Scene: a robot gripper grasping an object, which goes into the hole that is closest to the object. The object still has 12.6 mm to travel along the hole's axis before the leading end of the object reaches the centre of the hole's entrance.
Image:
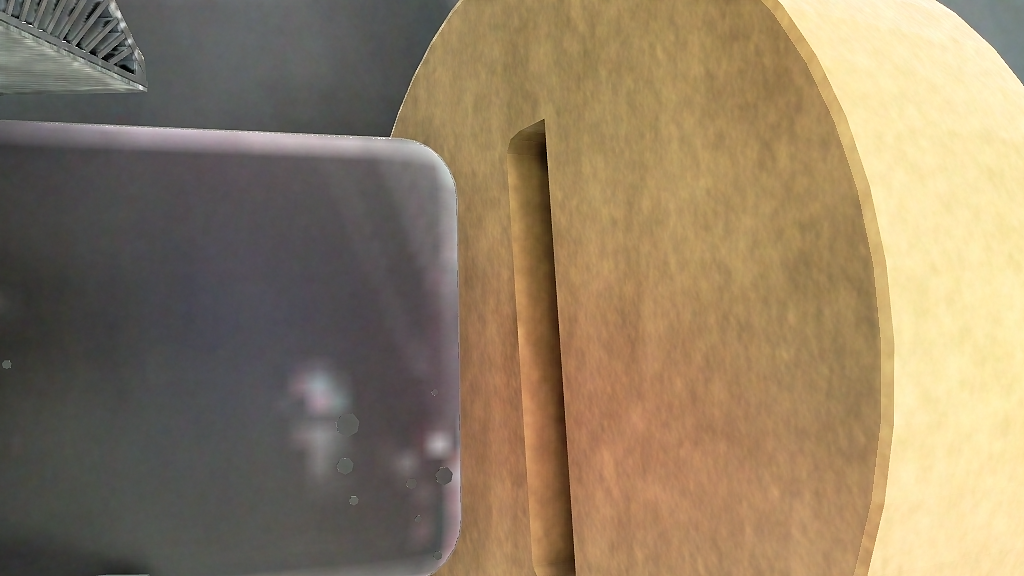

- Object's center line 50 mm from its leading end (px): (169, 365)

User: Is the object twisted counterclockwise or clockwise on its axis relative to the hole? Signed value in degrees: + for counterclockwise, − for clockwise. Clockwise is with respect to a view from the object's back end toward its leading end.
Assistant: -5.6

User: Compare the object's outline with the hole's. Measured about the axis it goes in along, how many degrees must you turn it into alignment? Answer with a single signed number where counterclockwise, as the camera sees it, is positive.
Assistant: +5.6 degrees
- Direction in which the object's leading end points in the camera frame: [0.93, 0.00, 0.36]
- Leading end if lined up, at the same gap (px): (480, 354)

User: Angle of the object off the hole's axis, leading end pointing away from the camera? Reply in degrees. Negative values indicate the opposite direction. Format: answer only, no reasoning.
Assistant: -11.8

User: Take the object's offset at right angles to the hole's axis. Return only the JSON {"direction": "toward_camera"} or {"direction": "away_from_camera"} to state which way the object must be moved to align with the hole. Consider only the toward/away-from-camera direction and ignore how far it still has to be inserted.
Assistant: {"direction": "toward_camera"}

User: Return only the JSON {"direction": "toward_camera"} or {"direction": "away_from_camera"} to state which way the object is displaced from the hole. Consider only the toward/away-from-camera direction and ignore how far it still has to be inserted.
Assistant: {"direction": "away_from_camera"}
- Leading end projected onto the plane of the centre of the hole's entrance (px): (511, 356)
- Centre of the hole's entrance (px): (539, 352)
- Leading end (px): (454, 357)
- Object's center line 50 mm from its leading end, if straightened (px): (181, 365)
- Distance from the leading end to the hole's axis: 9 mm
